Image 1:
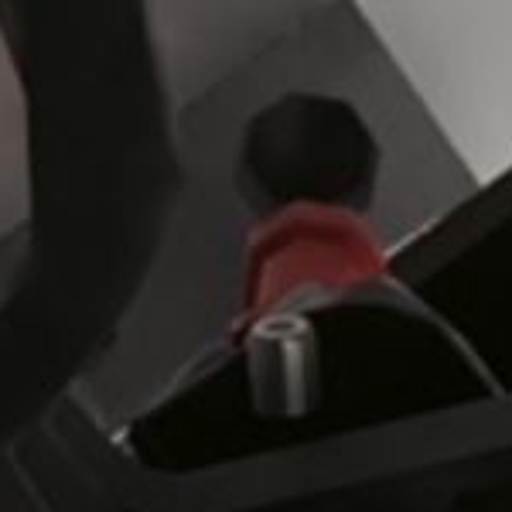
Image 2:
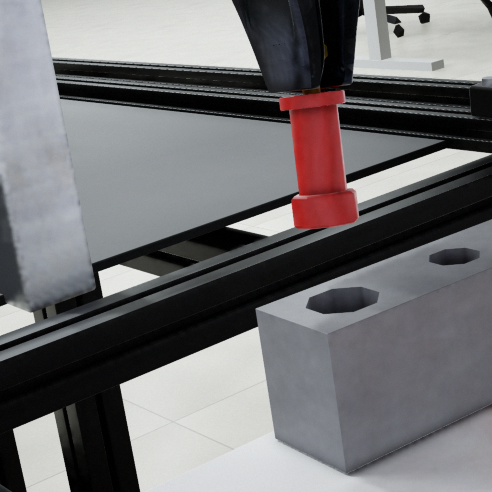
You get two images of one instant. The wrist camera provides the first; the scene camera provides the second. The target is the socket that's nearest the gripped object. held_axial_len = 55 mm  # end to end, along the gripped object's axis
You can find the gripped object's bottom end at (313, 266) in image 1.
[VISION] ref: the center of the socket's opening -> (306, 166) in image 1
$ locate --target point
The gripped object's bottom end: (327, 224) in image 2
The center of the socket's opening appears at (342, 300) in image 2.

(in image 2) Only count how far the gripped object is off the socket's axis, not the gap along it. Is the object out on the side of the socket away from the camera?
Yes
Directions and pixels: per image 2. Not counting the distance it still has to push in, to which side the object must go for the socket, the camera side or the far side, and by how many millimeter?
To the camera side, 12.2 mm.
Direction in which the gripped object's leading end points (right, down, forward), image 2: [0.12, 0.99, 0.11]
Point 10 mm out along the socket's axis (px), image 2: (338, 268)
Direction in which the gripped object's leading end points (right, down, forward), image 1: [0.09, -0.33, 0.94]
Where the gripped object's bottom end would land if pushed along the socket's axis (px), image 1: (314, 246)
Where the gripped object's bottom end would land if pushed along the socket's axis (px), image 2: (335, 287)
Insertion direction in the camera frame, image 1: [0.07, -0.15, 0.99]
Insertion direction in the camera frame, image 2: [0.15, 0.95, 0.29]
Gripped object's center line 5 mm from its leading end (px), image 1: (312, 278)
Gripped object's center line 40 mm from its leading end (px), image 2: (311, 93)
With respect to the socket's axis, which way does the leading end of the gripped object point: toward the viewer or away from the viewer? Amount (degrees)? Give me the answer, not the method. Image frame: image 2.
Toward, 11 degrees
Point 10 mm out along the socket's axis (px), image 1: (305, 172)
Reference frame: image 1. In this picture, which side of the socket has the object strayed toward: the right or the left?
It has strayed toward the right.
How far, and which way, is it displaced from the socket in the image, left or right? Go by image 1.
1.4 mm right
